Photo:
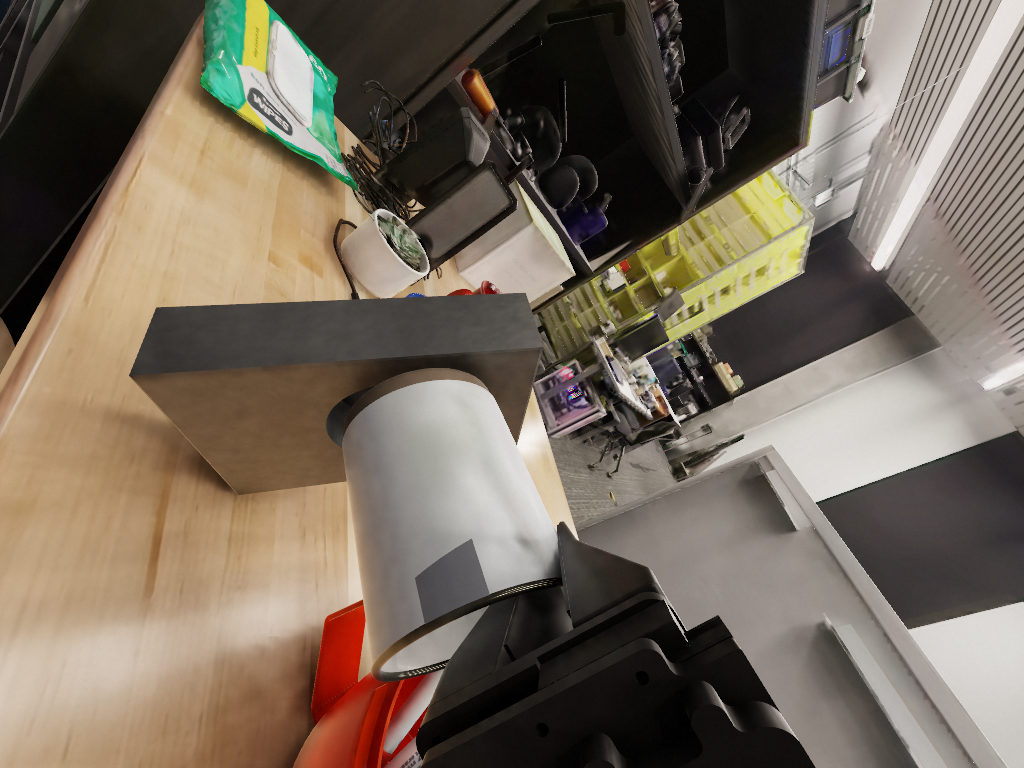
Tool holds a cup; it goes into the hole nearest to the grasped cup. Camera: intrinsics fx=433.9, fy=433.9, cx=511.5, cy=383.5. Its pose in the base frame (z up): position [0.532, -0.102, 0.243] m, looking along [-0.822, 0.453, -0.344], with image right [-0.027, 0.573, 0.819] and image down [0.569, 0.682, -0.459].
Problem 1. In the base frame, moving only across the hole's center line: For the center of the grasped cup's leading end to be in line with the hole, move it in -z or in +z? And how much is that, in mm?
-z, 19.6 mm

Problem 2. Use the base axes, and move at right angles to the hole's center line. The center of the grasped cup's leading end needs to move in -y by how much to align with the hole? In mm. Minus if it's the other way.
-8.1

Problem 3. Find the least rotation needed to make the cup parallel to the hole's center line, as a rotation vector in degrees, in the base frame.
[-4, 9, -2]

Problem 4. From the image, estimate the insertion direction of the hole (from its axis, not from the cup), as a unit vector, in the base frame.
[-0.92, -0.39, 0.00]

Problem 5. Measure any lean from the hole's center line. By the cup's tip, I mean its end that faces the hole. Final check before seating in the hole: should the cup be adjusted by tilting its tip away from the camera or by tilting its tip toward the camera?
It should be adjusted by tilting its tip 5° toward the camera.

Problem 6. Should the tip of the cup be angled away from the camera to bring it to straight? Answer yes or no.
no

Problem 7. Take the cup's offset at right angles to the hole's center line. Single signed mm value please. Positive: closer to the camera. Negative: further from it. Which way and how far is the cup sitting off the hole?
19.6

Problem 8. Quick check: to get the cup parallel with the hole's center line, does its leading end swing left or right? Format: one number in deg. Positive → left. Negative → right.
-9

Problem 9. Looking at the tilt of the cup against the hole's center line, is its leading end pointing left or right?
Left
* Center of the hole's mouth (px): (401, 424)
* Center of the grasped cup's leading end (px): (419, 416)
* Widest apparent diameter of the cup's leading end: 148 px
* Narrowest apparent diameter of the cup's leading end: 86 px
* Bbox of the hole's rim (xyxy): [325, 382, 471, 458]
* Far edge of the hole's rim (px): (405, 458)
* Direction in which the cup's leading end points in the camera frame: [-0.36, -0.72, 0.60]
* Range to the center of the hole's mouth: 23.1 cm
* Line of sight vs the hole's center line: 58°
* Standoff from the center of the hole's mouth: 9.0 mm
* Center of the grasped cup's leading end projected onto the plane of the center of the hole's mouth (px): (418, 401)
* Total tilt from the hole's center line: 10°
